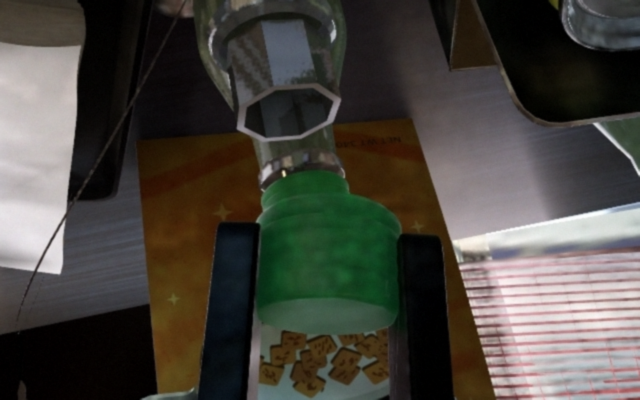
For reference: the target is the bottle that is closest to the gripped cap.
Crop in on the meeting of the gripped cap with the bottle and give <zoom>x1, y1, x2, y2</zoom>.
<zoom>140, 20, 460, 340</zoom>
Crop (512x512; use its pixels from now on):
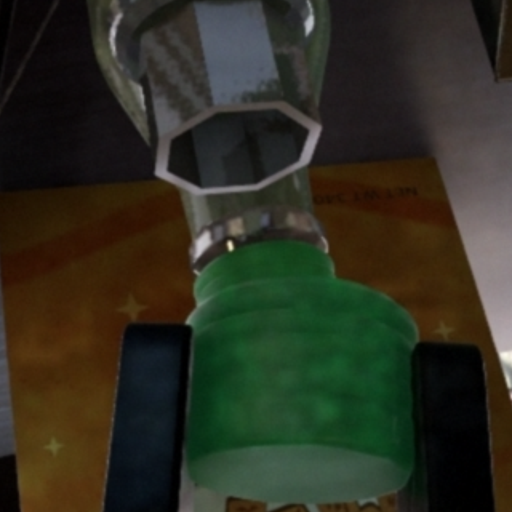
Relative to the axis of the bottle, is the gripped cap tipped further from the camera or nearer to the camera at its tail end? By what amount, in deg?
3° nearer
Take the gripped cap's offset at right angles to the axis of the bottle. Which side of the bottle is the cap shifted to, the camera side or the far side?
The far side, 2.9 mm.
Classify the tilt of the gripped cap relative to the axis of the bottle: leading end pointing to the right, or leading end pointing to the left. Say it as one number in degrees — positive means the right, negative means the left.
12
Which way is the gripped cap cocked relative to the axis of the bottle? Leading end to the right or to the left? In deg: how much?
12° right
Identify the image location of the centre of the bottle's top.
[237, 150]
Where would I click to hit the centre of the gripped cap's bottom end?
[301, 319]
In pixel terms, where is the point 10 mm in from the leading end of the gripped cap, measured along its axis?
[299, 404]
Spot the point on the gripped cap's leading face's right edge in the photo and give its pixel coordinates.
[415, 318]
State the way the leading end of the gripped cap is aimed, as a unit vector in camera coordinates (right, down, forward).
[0.03, -0.90, 0.43]
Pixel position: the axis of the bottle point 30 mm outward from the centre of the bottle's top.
[286, 388]
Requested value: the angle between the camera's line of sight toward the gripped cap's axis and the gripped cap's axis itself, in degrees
66
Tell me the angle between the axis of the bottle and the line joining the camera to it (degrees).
59
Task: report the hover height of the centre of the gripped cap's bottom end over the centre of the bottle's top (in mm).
21.4
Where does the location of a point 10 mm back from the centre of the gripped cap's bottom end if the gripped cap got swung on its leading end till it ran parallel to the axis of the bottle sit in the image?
[319, 403]
